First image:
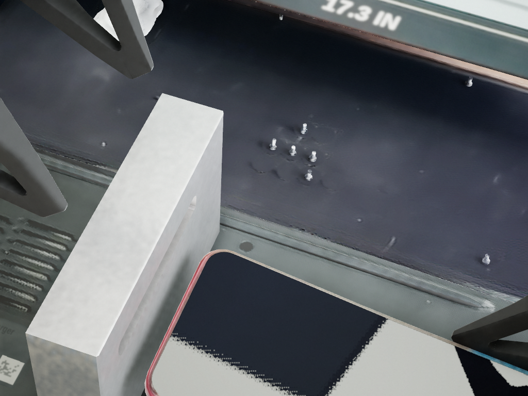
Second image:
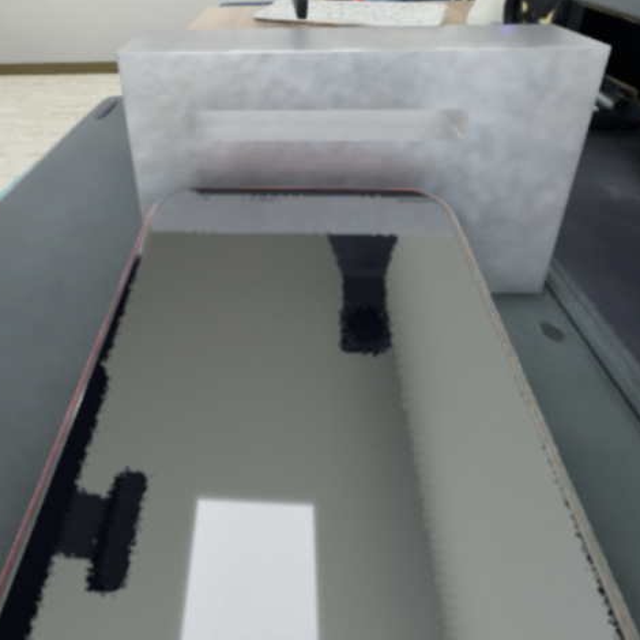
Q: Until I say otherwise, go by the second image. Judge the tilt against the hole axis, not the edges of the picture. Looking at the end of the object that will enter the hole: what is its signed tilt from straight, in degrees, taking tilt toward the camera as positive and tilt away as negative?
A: 8°
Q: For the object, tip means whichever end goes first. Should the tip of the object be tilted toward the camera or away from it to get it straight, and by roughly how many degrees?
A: Away from the camera, 8°
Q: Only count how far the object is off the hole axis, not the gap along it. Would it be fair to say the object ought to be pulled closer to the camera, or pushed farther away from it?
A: pulled
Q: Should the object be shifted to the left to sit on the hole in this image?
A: No
